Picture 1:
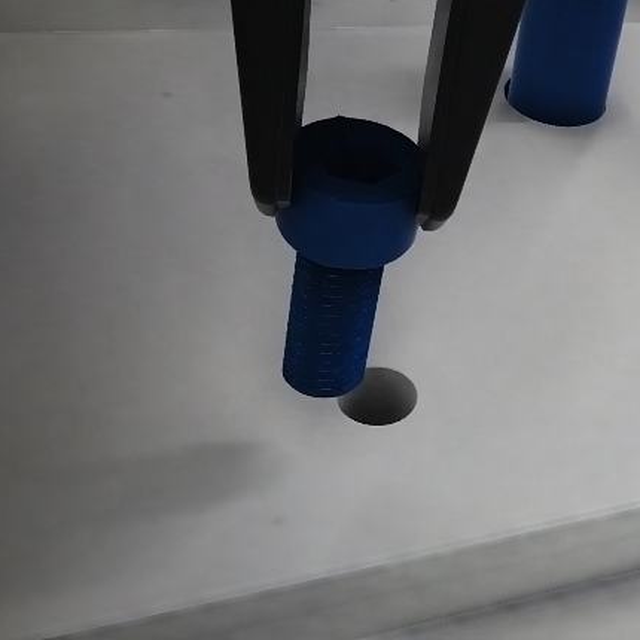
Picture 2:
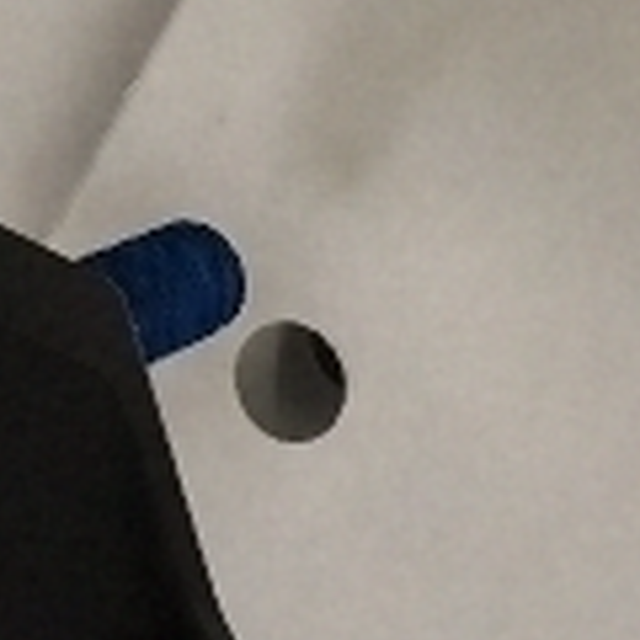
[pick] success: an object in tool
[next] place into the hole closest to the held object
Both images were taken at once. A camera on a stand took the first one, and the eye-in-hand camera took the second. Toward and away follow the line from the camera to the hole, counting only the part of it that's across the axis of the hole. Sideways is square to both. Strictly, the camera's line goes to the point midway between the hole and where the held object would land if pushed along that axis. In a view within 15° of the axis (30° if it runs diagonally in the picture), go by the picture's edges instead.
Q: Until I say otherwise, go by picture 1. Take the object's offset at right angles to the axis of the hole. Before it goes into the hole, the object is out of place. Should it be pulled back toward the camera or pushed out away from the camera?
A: Pushed out

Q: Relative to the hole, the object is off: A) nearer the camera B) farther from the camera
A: A

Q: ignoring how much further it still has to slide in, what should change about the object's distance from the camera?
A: make it farther

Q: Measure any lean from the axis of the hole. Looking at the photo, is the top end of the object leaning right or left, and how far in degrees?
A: Right, 4.0°

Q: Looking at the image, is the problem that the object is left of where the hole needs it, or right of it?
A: It's left of it.

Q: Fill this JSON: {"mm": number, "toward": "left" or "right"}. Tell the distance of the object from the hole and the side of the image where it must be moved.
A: {"mm": 6, "toward": "right"}

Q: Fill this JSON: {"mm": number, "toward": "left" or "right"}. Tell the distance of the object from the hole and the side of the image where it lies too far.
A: {"mm": 6, "toward": "left"}
